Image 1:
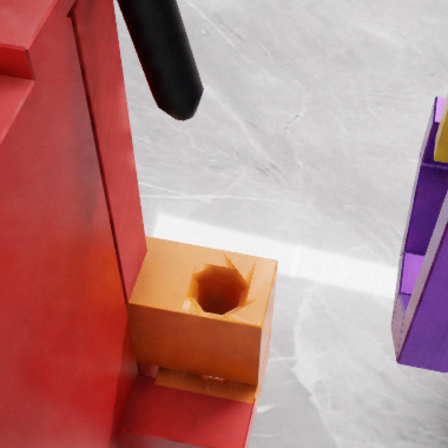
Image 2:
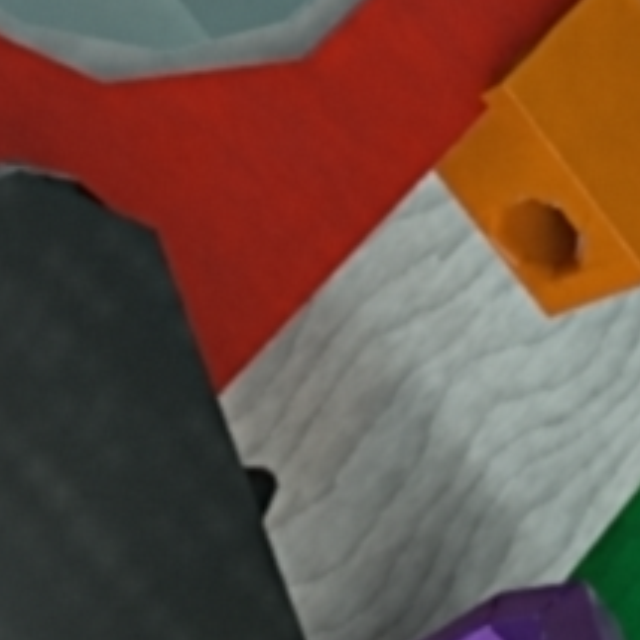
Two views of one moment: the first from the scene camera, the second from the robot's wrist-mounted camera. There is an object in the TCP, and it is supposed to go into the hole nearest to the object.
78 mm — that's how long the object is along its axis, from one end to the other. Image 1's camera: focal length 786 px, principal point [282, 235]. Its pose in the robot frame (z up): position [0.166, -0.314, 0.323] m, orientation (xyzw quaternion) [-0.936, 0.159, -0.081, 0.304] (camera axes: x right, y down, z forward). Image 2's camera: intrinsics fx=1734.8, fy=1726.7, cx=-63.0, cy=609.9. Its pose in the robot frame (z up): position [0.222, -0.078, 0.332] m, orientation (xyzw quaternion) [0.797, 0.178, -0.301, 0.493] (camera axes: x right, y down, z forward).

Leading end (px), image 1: [185, 114]
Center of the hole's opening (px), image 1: [218, 291]
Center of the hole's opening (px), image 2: [536, 239]
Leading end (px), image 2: [268, 478]
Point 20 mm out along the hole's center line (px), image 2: [438, 349]
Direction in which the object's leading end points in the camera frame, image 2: [0.77, -0.48, 0.42]
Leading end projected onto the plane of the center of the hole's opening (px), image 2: [512, 209]
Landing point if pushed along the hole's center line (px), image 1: [196, 287]
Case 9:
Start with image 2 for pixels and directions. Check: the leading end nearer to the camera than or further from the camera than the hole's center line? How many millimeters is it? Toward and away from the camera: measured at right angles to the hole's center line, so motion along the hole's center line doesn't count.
Nearer, 1 mm
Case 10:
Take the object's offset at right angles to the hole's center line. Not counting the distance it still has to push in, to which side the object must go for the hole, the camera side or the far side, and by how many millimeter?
To the far side, 1 mm.
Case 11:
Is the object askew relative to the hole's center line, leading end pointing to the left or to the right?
Right
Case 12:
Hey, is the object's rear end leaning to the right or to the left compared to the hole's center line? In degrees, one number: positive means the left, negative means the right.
12
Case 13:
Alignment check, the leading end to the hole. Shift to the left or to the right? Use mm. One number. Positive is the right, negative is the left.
4
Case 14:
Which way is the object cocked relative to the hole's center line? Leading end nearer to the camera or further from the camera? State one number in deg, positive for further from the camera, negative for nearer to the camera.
7
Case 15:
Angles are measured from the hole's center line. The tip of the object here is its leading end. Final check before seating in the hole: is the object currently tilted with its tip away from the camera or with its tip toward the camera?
It is tilted with its tip 7° away from the camera.
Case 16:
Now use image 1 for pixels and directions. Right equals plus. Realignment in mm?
4 mm
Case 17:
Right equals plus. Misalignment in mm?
-4 mm
